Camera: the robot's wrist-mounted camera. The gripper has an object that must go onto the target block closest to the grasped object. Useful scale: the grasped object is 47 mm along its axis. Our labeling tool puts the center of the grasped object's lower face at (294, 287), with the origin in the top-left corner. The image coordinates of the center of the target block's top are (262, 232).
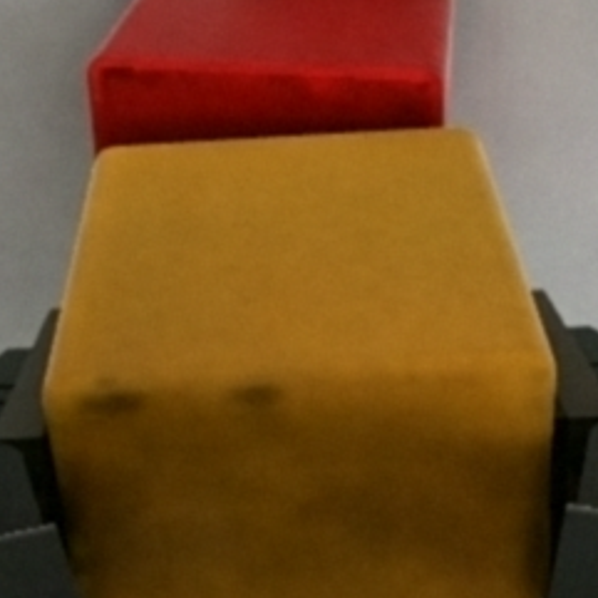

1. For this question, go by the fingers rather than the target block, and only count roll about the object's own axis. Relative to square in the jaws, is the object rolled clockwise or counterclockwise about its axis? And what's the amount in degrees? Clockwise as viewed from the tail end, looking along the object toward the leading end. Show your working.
Across its leading end, its midline runs from (118, 297) to (472, 278)
Square in the fingers, that would run from (118, 294) to (472, 280)
So it's rolled about 1° counterclockwise
=> 1° counterclockwise
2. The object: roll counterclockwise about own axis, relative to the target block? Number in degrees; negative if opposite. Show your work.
Across its leading end, its midline runs from (118, 297) to (472, 278)
Matched to the target block, that would run from (117, 292) to (471, 282)
So it's rolled about 2° counterclockwise
=> 2
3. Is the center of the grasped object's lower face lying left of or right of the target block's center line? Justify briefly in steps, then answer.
Leading end at (294, 287), target block at (262, 232)
Gap along the axis ≈ 5.7 mm
Pushed straight on, it lands at (300, 264)
Its miss has a component of 44.8 px right
Scale that way ≈ 7.4 px/mm
Offset = 44.8 / 7.4 = 6.1 mm
=> Right
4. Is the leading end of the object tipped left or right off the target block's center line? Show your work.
Leading end at (294, 287)
30 mm back along its center line: (302, 445)
If it were straight, that would be at (256, 439)
The difference has a component of 46.3 px right
At about 9.07 px/mm, that's 46.3 / 9.07 = 5.1 mm
Its tail end leans asin(5.1 / 30) = 10° that way, so its leading end points left
=> Left
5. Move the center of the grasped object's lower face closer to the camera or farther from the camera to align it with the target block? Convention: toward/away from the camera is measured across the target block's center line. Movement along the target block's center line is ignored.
Closer
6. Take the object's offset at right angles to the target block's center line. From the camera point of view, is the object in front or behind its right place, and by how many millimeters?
Behind, 3.3 mm
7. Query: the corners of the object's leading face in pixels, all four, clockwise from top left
(96, 142), (475, 120), (469, 415), (137, 432)
